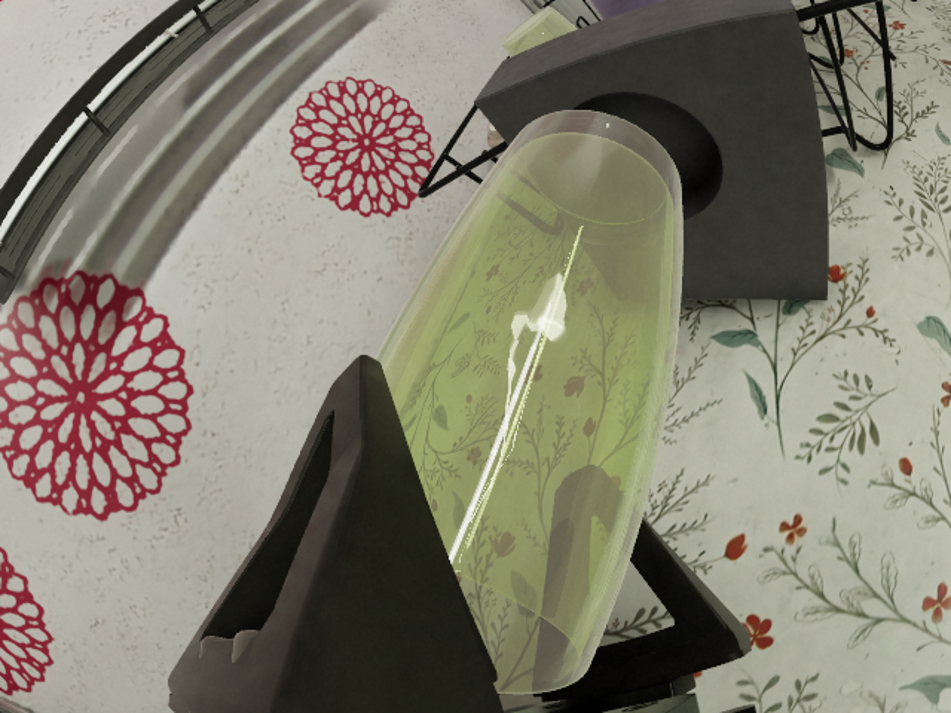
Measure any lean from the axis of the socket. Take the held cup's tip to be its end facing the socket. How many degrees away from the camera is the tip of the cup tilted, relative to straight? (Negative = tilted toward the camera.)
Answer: -4°

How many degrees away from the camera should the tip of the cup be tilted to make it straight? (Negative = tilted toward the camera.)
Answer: 4°

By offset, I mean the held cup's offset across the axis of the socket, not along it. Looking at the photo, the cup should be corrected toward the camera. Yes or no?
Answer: No

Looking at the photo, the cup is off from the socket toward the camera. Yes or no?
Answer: Yes

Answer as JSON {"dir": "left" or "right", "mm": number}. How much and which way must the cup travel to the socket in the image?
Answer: {"dir": "right", "mm": 14.2}

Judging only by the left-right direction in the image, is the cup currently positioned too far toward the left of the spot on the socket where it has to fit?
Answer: Yes

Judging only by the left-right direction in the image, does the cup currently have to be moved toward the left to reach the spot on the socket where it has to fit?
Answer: No
